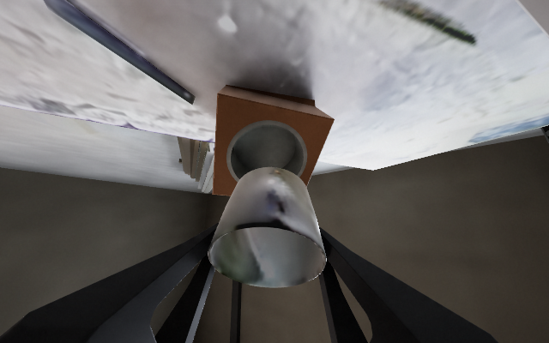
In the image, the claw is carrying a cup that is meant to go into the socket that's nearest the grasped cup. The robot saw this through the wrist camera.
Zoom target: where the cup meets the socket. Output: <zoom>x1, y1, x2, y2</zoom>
<zoom>170, 80, 390, 300</zoom>
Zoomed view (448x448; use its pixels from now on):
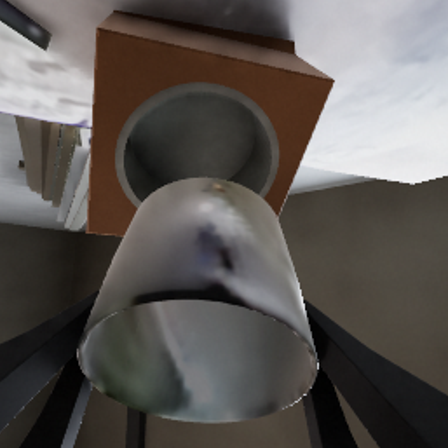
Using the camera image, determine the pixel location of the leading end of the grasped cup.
(207, 236)
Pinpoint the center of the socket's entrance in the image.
(200, 165)
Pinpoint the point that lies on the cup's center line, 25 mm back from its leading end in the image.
(203, 288)
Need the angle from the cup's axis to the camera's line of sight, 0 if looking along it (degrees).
44
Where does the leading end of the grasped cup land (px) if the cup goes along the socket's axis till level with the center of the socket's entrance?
(199, 191)
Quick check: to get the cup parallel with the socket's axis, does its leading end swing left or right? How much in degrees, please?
9° left
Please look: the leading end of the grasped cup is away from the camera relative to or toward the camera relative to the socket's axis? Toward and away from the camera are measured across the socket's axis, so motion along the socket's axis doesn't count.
Away
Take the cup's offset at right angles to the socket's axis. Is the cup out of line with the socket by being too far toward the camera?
No
